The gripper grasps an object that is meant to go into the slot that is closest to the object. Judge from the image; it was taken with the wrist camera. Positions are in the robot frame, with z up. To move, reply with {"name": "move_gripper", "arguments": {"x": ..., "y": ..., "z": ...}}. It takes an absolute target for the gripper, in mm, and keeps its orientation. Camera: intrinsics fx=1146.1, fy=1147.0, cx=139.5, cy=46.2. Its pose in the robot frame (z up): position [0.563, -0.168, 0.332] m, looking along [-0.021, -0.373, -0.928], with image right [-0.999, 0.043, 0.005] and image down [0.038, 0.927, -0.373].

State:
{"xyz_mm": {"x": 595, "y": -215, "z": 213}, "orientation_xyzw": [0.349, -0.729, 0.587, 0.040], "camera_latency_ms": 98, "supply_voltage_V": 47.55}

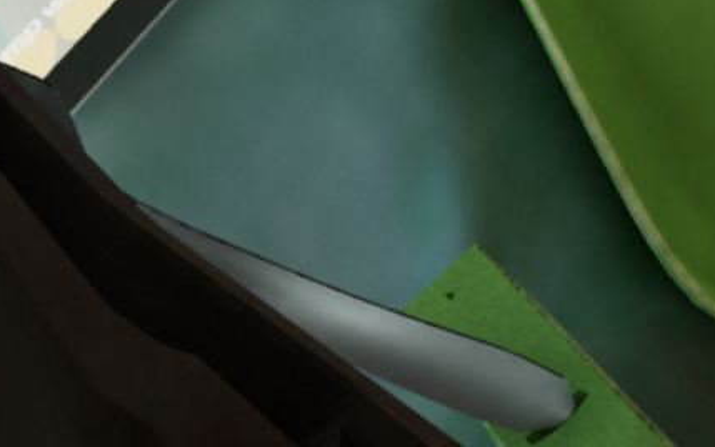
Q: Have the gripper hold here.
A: {"name": "move_gripper", "arguments": {"x": 595, "y": -215, "z": 213}}
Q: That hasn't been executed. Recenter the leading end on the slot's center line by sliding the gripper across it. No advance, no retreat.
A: {"name": "move_gripper", "arguments": {"x": 599, "y": -219, "z": 209}}
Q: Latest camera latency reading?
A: 98 ms
